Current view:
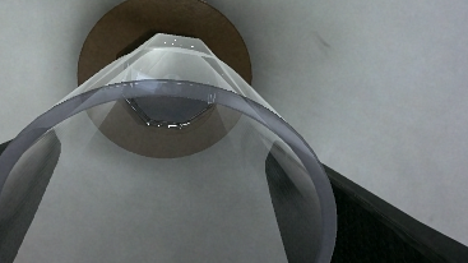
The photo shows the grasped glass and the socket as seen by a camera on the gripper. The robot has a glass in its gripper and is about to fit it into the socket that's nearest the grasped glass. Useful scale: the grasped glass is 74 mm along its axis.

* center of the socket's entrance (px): (165, 81)
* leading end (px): (172, 83)
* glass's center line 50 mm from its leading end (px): (167, 156)
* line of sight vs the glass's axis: 23.5 deg
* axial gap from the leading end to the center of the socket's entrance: 3.3 mm
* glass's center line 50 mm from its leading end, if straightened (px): (166, 151)
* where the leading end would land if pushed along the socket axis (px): (172, 80)
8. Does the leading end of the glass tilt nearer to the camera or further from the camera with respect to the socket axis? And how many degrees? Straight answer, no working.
nearer, 1.9 deg
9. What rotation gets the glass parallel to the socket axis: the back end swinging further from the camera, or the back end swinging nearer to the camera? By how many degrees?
nearer, 1.9 deg
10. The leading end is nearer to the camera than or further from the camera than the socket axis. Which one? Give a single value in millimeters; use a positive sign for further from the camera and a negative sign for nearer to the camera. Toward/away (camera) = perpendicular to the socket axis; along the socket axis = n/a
-0.8
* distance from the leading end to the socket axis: 3.4 mm
